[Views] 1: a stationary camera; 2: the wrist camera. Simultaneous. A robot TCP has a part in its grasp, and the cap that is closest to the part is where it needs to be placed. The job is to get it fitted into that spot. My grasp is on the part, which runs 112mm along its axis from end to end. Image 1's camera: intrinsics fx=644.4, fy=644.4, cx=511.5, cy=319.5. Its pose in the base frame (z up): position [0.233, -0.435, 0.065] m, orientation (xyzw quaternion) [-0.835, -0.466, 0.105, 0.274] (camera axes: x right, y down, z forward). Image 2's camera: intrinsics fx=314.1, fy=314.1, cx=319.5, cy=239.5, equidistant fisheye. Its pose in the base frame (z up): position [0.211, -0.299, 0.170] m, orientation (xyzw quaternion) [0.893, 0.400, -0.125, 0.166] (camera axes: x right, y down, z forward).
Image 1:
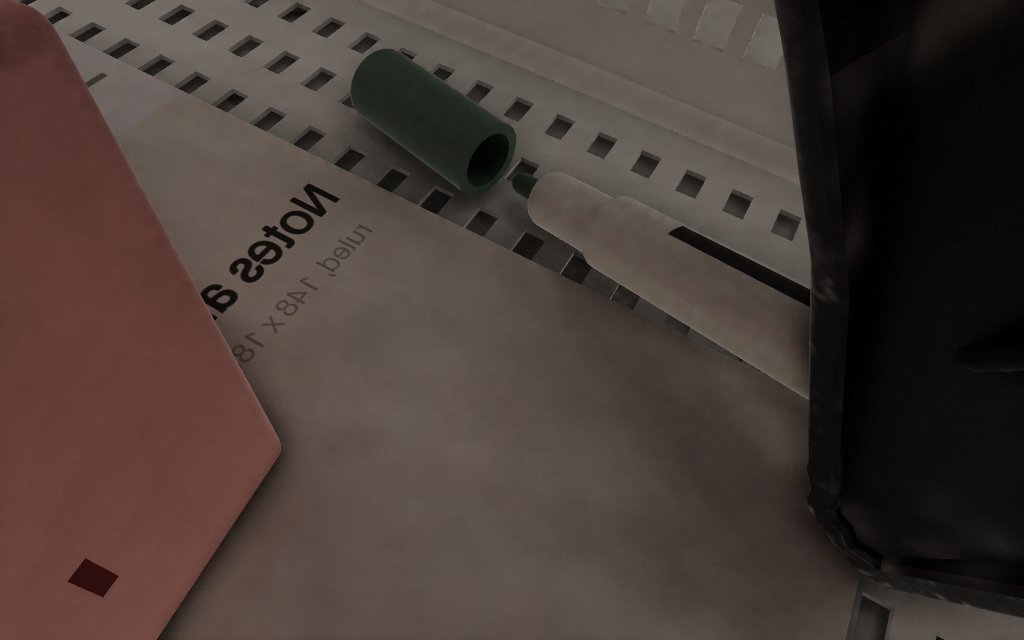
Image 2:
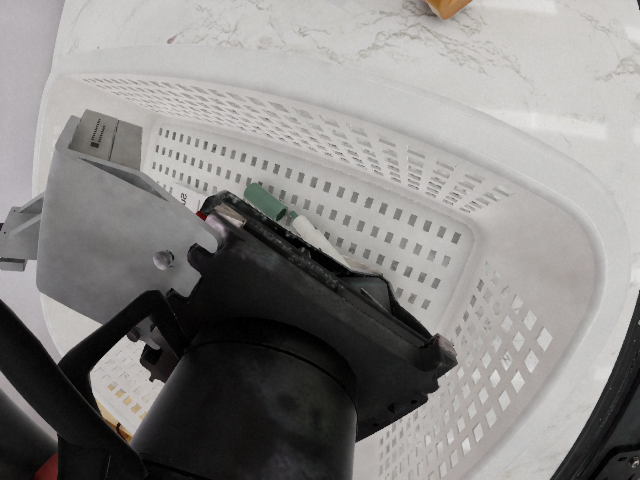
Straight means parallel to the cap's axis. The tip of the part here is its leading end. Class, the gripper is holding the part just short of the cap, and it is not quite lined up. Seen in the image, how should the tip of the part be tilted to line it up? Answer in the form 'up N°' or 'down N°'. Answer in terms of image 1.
up 4.4°
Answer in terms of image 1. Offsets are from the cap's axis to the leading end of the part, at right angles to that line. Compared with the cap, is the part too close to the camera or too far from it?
Too far
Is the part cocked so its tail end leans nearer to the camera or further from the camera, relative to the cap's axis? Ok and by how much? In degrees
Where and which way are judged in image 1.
14.8° nearer
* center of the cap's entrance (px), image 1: (488, 160)
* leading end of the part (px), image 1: (517, 180)
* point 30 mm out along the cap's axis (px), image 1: (625, 256)
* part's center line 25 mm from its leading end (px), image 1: (619, 237)
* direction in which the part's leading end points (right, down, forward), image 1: [-0.63, -0.48, 0.61]
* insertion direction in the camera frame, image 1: [-0.72, -0.59, 0.37]
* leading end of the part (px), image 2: (291, 211)
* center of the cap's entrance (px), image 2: (281, 214)
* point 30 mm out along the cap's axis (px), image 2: (315, 242)
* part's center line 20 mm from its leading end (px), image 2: (308, 232)
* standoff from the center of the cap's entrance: 3.2 mm
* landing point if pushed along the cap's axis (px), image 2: (287, 209)
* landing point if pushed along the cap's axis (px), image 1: (504, 171)
